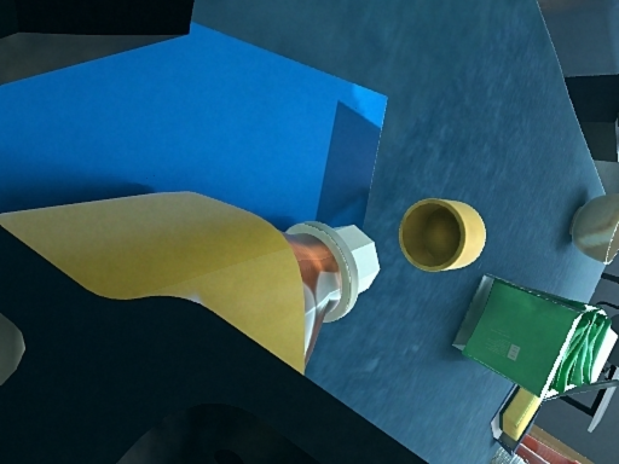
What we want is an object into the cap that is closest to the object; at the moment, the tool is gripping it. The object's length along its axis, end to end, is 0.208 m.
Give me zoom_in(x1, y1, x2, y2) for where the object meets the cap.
zoom_in(150, 100, 510, 460)
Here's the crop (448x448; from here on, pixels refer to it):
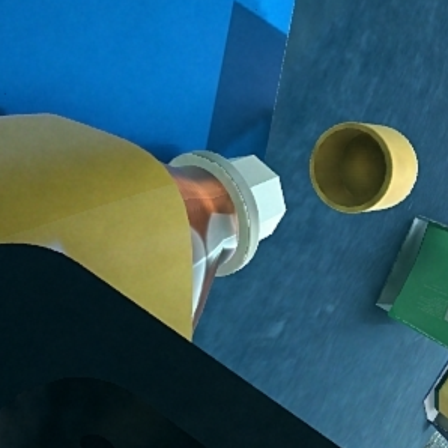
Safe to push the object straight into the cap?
No. Tilt the object's back end 13° toward the top of the picture and 4° to the far side, pivoting on its leading end. Shift the object 7.2 mm toward the top of the picture and 9.3 mm to the near side. Then push it straight in.
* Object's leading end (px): [249, 195]
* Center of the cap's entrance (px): [347, 167]
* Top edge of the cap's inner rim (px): [344, 128]
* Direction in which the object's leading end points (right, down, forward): [0.71, -0.22, 0.67]
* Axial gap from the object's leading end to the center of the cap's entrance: 37.0 mm
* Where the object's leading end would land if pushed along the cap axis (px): [324, 190]
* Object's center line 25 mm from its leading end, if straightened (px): [180, 200]
